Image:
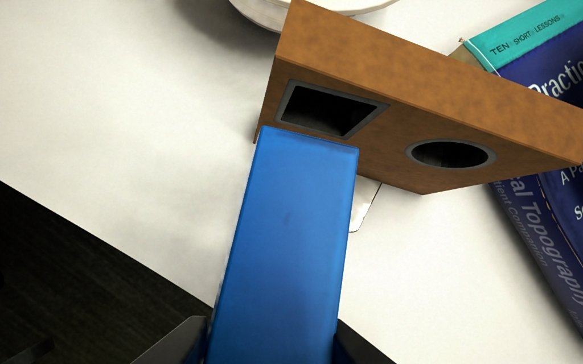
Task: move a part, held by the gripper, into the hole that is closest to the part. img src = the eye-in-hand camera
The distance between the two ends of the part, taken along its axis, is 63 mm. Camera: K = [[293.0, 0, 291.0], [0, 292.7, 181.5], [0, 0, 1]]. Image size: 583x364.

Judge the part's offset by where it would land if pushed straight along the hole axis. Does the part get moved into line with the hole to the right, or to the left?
right
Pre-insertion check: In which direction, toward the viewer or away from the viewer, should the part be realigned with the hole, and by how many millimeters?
Away from the viewer, 18.8 mm
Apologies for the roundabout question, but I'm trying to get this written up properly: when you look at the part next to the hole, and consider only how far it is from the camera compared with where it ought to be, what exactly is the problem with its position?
It's too close to the camera
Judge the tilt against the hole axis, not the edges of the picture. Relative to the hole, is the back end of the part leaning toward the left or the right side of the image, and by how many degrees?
Toward the right side, 3 degrees
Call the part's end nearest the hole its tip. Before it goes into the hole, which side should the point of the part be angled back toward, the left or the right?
It should be angled back toward the right.
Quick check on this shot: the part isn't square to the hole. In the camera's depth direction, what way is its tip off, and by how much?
Away from the camera, 4°
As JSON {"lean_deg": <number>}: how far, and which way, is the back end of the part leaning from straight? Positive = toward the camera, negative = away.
{"lean_deg": 4}
